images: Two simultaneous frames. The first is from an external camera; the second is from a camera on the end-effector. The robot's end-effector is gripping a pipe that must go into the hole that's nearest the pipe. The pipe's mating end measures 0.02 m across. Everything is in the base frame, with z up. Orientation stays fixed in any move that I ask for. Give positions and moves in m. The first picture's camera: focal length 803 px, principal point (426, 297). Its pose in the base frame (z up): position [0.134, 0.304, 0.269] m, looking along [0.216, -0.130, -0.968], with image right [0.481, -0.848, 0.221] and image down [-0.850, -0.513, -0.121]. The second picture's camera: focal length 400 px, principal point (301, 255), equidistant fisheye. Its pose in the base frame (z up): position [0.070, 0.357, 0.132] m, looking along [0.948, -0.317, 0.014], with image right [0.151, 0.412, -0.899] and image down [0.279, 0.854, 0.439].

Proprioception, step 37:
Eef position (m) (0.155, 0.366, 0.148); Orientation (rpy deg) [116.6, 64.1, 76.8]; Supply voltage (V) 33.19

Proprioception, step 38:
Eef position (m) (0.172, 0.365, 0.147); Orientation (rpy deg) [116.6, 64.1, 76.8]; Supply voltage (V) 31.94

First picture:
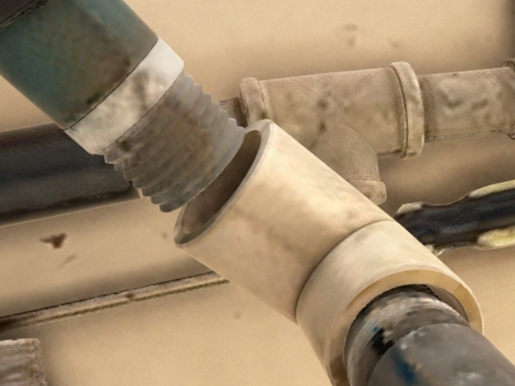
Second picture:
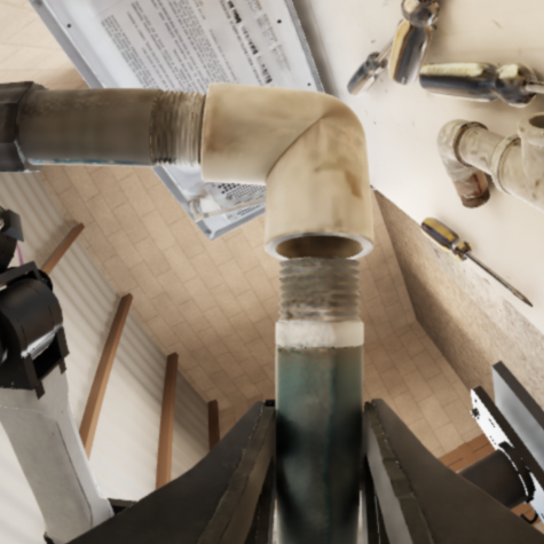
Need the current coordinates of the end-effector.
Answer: (0.172, 0.365, 0.147)
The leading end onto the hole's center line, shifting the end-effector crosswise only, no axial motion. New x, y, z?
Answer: (0.172, 0.365, 0.147)
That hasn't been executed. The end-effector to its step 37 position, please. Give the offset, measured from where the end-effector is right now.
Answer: (-0.017, 0.001, 0.001)
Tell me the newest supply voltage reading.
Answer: 31.94 V
